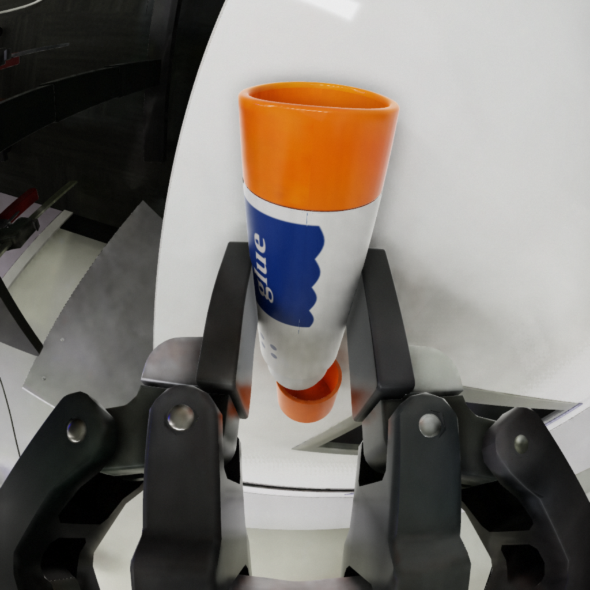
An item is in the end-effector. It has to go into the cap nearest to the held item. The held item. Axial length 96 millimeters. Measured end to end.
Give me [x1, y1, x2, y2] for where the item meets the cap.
[170, 190, 450, 470]
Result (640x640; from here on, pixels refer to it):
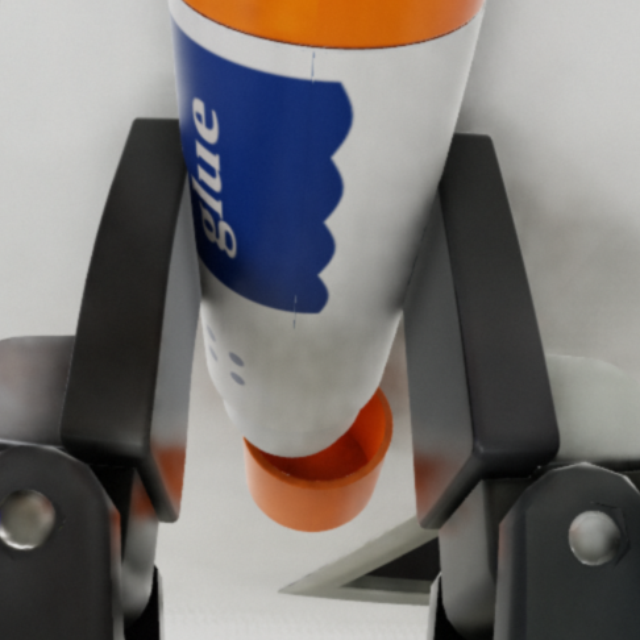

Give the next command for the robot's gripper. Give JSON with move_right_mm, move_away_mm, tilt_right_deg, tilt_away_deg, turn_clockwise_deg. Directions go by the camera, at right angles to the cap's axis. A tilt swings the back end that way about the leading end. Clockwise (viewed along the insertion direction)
{"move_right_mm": 4.9, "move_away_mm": -0.6, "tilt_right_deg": -1, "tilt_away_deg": 4, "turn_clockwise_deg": 0}
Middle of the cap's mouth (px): [317, 419]
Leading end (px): [291, 401]
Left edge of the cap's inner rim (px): [249, 413]
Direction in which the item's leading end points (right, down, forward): [-0.03, 0.65, 0.76]
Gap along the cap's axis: 0.0046 m
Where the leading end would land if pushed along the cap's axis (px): [290, 414]
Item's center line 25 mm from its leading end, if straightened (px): [295, 313]
